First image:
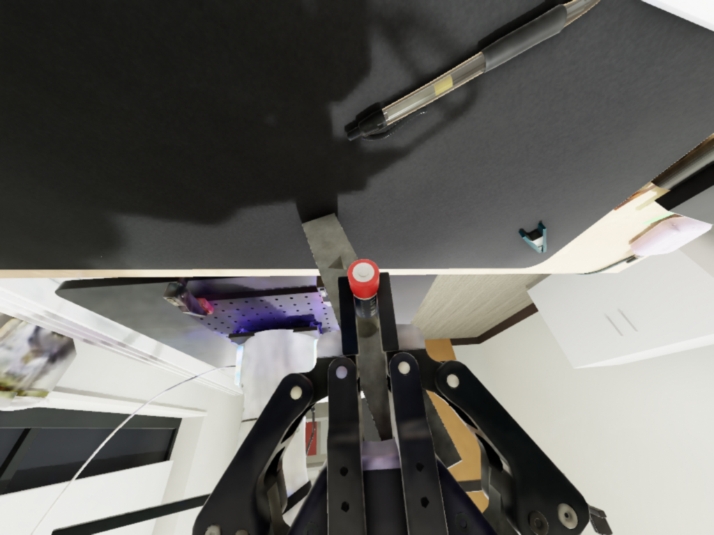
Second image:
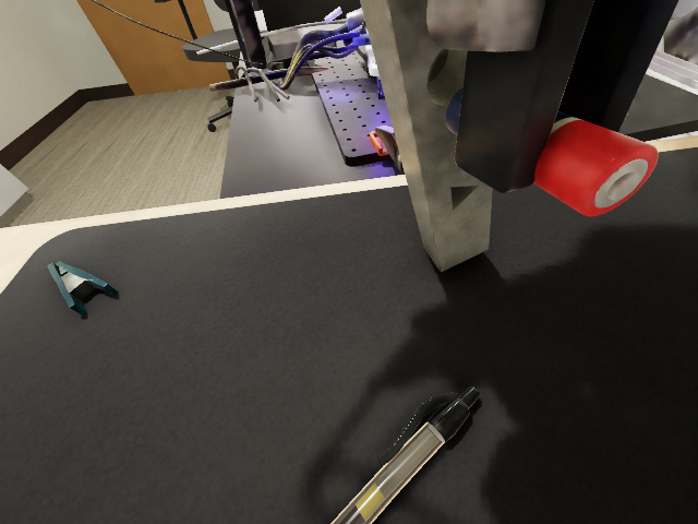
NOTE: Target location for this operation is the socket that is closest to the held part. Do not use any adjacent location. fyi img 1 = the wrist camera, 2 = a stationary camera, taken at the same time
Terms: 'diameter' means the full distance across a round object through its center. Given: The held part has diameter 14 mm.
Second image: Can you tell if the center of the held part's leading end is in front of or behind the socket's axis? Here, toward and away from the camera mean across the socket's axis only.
behind
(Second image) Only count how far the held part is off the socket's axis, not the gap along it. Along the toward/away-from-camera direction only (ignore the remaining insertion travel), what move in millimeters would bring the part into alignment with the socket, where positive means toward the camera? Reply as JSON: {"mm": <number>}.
{"mm": 1.0}
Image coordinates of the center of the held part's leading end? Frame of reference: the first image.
x=366, y=308
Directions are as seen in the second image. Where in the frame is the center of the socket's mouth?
x=453, y=74
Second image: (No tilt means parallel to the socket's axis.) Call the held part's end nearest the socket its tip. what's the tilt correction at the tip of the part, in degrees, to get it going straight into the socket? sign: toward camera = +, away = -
+4°
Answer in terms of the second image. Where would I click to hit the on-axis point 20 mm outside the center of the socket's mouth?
x=491, y=97
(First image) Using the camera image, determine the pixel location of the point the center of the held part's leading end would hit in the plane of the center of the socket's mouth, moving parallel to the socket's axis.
x=367, y=316
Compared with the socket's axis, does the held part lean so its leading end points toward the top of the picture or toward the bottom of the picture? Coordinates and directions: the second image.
down
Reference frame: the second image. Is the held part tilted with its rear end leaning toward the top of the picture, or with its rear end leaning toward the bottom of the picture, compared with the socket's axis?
up
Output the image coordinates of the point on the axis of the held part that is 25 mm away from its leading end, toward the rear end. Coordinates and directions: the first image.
x=365, y=293
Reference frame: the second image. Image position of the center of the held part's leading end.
x=465, y=108
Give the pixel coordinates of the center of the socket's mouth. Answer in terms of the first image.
x=364, y=323
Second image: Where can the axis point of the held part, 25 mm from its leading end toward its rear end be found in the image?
x=523, y=137
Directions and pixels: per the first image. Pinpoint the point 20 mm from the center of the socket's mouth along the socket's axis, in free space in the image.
x=363, y=311
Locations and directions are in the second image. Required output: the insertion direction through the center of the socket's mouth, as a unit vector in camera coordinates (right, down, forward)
[-0.30, -0.73, 0.62]
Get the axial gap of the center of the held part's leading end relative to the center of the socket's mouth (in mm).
12.6
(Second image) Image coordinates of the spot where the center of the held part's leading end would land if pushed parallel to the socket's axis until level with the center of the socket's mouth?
x=444, y=93
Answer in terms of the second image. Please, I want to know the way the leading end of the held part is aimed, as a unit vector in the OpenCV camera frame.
[-0.28, -0.66, 0.70]
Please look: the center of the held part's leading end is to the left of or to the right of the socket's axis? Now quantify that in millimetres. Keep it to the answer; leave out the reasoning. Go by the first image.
2.2 mm right
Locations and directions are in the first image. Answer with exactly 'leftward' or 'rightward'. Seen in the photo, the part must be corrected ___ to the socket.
leftward
